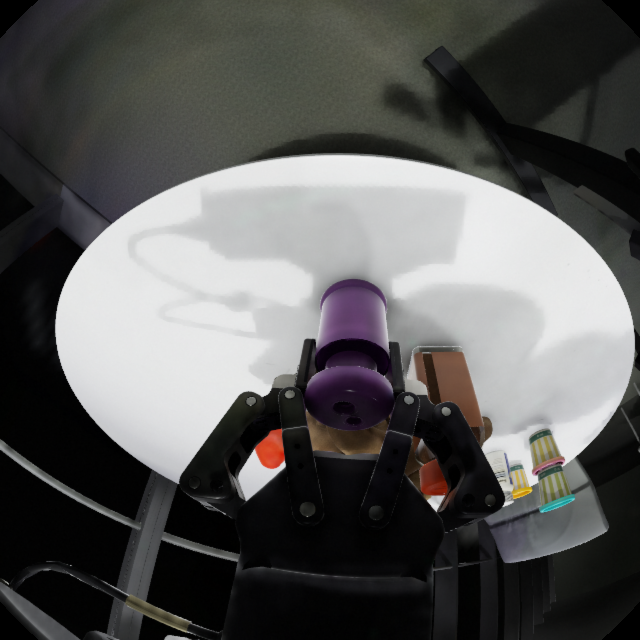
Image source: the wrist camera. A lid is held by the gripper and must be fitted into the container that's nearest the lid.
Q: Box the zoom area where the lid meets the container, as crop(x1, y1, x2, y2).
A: crop(290, 310, 430, 450)
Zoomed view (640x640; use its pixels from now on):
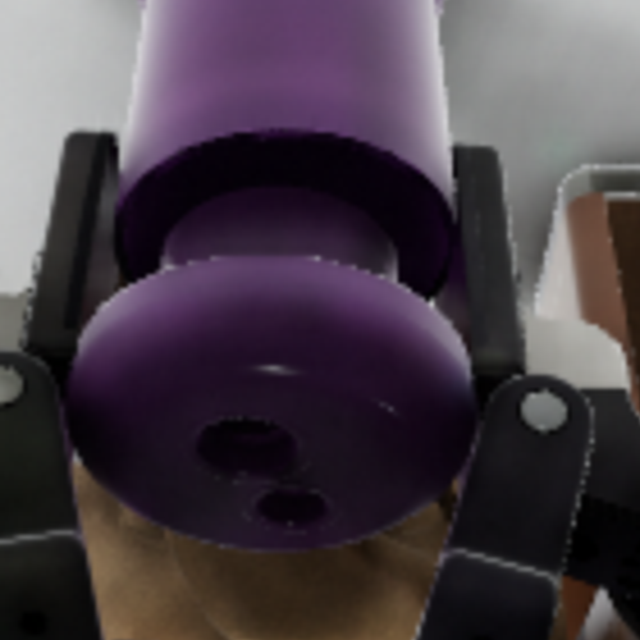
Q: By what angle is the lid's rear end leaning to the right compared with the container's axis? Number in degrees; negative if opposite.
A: -1
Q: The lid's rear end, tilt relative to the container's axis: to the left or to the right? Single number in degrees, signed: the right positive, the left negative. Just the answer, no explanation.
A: -1
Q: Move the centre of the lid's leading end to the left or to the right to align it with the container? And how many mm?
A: right, 0.6 mm
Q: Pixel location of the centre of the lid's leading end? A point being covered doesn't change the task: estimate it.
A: [279, 269]
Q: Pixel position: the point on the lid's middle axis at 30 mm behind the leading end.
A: [266, 474]
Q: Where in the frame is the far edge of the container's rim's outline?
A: [281, 347]
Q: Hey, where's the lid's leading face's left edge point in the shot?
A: [162, 263]
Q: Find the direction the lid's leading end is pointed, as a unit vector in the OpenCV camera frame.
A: [0.12, -0.63, 0.77]
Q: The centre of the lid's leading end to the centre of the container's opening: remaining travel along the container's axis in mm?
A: 1.1 mm
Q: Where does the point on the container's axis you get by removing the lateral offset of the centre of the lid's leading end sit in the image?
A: [284, 259]
